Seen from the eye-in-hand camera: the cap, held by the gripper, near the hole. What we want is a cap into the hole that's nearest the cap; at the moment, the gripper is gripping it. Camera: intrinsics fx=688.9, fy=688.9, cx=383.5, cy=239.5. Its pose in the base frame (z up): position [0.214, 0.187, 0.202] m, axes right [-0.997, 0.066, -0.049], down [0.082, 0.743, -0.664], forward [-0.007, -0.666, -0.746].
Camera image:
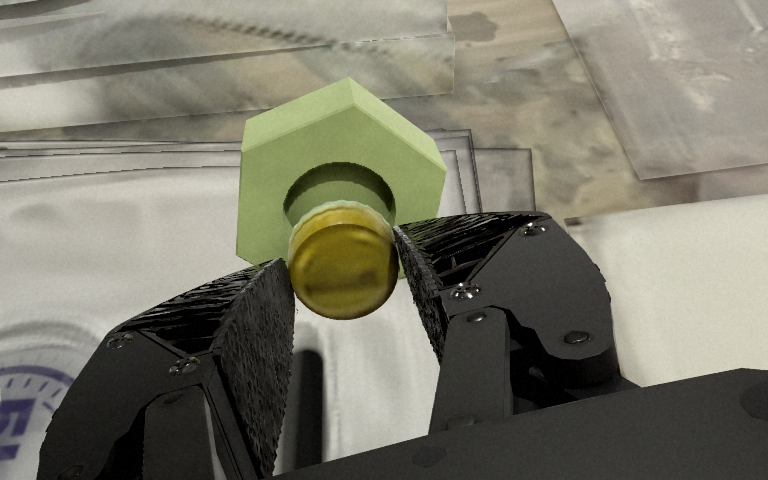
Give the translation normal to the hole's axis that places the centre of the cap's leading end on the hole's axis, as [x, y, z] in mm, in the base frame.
[-0.4, -0.5, 1.5]
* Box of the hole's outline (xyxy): [282, 161, 396, 262]
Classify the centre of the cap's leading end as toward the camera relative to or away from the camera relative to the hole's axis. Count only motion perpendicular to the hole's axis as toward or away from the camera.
Away
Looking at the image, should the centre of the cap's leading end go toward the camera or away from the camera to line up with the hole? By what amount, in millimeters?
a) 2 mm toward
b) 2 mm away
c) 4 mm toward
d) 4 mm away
a
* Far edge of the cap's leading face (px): (347, 297)
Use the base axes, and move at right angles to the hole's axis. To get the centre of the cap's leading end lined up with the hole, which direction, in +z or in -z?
+z
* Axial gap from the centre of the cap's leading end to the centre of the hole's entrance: 17 mm
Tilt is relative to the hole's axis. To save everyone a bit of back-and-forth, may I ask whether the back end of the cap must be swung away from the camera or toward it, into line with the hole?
Away
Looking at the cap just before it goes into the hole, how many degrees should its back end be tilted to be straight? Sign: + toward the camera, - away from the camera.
-6.2°
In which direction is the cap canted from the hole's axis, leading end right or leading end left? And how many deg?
Right, 0.2 degrees
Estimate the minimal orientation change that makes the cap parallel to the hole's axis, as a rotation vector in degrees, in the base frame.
[-6, 0, 0]
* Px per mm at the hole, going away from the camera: 3.1
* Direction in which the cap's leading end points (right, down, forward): [-0.10, -0.41, 0.91]
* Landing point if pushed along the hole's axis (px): (338, 219)
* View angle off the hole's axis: 28.2 degrees
